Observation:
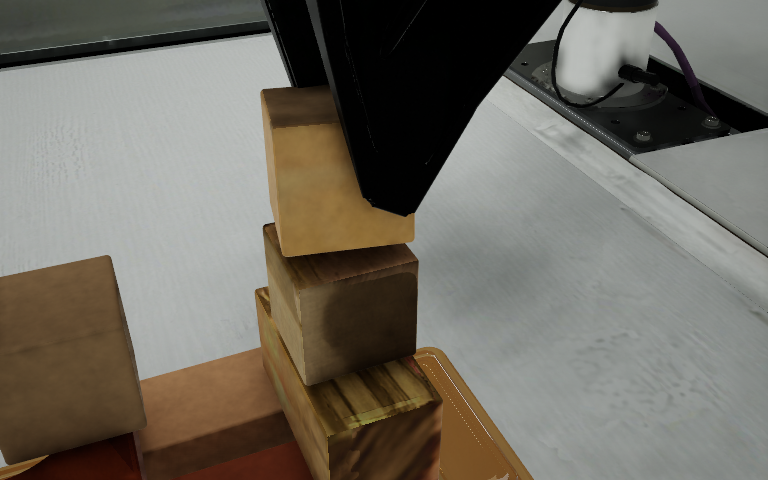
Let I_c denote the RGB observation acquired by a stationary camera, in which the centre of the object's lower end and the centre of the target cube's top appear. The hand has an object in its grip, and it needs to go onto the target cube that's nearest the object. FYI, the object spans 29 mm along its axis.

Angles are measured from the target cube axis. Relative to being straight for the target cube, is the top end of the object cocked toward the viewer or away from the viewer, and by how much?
Away from the viewer, 7°

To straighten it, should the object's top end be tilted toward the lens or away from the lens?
Toward the lens, 7 degrees.

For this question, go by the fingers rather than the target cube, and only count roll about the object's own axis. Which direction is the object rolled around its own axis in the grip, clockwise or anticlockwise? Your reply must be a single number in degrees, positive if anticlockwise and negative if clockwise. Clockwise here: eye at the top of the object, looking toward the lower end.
-11

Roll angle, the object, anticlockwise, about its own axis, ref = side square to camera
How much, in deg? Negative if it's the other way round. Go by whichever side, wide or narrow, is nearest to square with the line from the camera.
9

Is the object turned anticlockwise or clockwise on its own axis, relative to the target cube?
Clockwise

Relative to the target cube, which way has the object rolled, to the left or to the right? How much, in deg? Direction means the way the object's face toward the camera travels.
Left, 10°

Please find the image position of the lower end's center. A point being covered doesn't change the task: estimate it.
(338, 223)

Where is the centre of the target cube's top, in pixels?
(337, 240)

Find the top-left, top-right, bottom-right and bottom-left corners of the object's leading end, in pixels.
(269, 204), (386, 192), (415, 243), (282, 259)

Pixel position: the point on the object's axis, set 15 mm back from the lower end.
(335, 162)

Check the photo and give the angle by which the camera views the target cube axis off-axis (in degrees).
57°

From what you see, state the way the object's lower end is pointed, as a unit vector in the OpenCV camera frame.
[0.02, 0.89, 0.45]

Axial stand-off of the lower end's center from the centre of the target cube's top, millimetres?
4.7 mm

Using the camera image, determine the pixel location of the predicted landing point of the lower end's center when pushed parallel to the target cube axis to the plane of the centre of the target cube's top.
(339, 240)
